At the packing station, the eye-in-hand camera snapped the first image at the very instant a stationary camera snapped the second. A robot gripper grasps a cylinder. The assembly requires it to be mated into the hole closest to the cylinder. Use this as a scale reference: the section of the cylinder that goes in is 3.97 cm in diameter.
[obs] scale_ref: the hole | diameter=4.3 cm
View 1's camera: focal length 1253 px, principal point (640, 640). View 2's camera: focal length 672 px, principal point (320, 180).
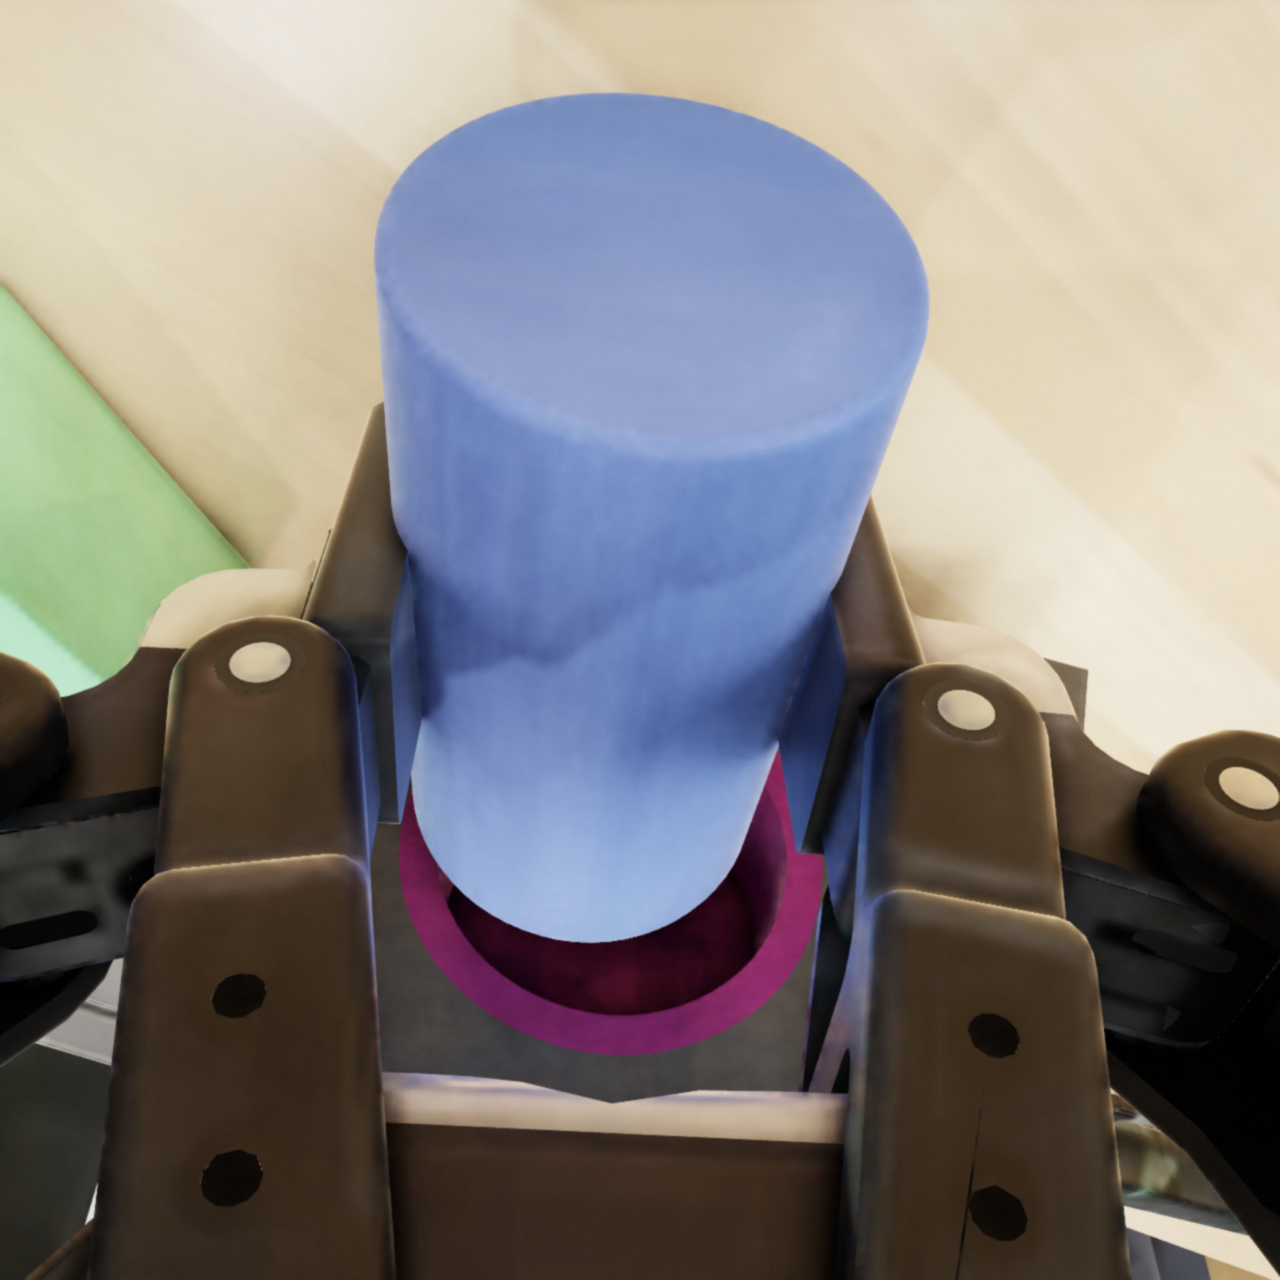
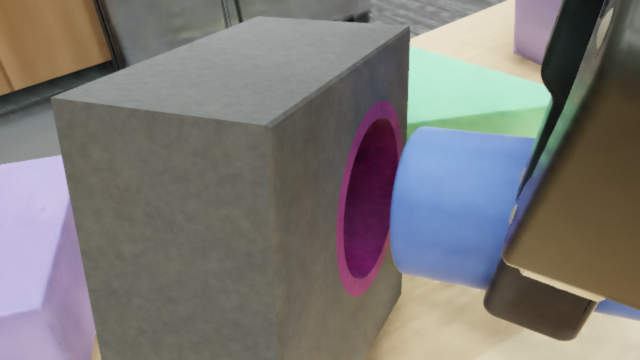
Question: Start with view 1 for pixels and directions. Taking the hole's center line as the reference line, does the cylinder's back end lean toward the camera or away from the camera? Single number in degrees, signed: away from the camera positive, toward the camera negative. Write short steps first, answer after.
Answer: If it were straight, the cylinder would be seen about 32° from end-on
It's seen about 30° from end-on
Its back end leans 32 - 30 = 2° toward the camera, so its leading end points away from the camera
Answer: -2
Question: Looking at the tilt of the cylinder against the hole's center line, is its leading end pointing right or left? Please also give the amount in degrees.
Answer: 1 degree left
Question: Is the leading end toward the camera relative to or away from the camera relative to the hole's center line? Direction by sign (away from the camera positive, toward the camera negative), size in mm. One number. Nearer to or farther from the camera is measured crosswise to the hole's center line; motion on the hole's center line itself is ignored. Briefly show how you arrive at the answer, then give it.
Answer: View 1: leading end at (583, 785), hole at (613, 843)
View 2: leading end at (412, 200), hole at (373, 198)
Let g be the gap along the axis, d the offset away from view 1's camera, and s the offset to the right in view 1
s ≈ -4.5 mm
In view 1 it looks 6.1 mm out along the axis: 0.5 g + 0.87 d + 0.03 s = 6.1
In view 2 it looks 10.2 mm out along the axis: 0.96 g + 0.18 d - 0.23 s = 10.2
Solving: g = 9.2 mm, d = 1.9 mm
Answer: 1.9
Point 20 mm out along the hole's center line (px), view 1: (627, 752)
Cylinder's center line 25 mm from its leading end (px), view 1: (599, 663)
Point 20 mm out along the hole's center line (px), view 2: (448, 211)
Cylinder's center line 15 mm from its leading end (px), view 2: (469, 207)
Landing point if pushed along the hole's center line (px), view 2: (379, 194)
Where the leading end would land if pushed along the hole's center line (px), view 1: (579, 825)
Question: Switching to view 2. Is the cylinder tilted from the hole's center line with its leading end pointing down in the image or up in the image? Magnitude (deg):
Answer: 1 degree down
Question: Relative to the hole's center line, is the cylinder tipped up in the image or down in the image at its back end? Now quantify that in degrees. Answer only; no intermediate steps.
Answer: 1 degree up
